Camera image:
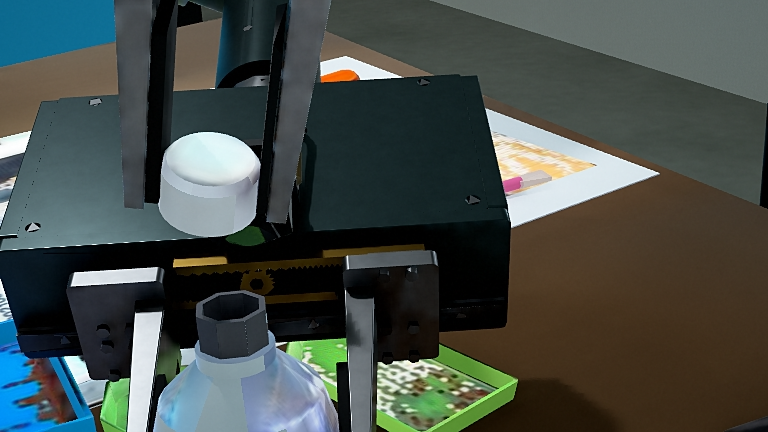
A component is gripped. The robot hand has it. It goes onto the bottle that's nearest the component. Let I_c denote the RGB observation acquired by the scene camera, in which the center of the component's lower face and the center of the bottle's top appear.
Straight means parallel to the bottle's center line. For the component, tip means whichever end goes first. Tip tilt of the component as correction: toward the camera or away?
As correction, the tip should be tilted 19° toward the camera.

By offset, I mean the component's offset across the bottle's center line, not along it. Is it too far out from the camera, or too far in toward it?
Too far in toward the camera, 1.2 mm.

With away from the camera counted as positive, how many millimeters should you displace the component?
1.2 mm

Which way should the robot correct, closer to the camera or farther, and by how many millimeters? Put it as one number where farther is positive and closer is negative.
+1.2 mm

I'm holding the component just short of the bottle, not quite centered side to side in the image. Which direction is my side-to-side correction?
Rightward.

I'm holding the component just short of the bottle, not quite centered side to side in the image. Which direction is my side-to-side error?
Leftward.

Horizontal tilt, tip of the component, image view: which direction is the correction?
Right

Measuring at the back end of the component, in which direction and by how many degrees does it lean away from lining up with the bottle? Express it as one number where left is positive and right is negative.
-8°

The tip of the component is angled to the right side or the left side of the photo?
It is angled to the left side.
